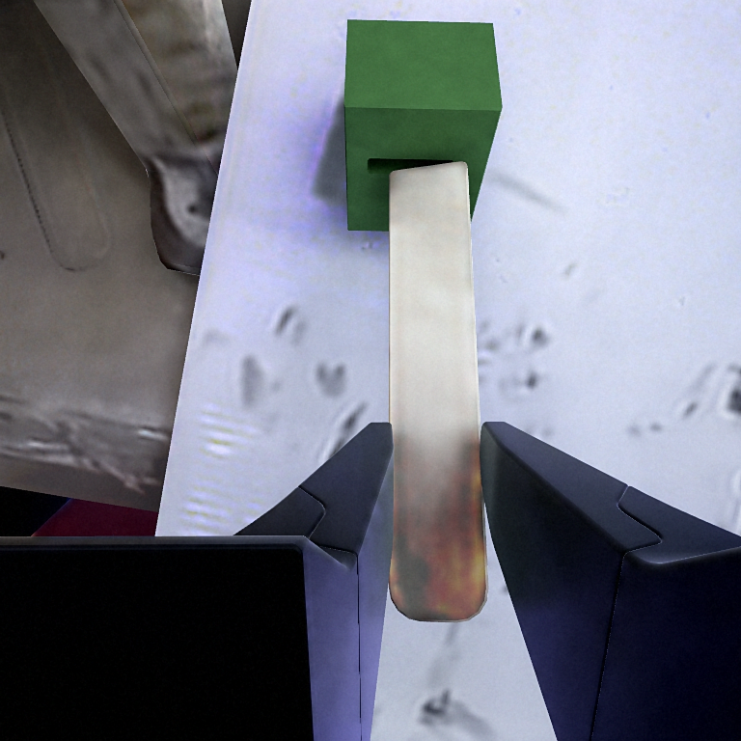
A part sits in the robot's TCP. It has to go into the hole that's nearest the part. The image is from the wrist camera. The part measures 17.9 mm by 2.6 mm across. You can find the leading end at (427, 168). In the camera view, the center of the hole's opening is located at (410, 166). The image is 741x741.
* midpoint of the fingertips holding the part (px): (430, 449)
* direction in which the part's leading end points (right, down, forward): [0.01, -0.95, 0.32]
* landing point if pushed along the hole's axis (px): (427, 159)
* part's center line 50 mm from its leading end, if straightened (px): (435, 366)

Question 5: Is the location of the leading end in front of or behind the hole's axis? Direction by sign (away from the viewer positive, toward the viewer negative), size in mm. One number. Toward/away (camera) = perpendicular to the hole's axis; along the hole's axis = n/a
-2.0

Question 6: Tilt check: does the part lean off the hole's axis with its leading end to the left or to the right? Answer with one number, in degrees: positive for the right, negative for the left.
0.5

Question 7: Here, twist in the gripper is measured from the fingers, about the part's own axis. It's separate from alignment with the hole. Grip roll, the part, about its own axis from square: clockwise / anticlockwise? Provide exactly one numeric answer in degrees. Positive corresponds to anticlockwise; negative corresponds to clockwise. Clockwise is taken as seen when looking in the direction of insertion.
12.5

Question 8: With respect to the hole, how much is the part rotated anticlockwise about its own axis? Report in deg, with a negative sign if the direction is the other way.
14.0

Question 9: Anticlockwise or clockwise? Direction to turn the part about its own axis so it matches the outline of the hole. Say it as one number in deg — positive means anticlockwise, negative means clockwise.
-14.0

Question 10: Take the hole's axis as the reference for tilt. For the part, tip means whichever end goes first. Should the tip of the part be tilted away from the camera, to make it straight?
Yes

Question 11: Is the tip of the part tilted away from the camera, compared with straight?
No
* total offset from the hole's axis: 4.6 mm
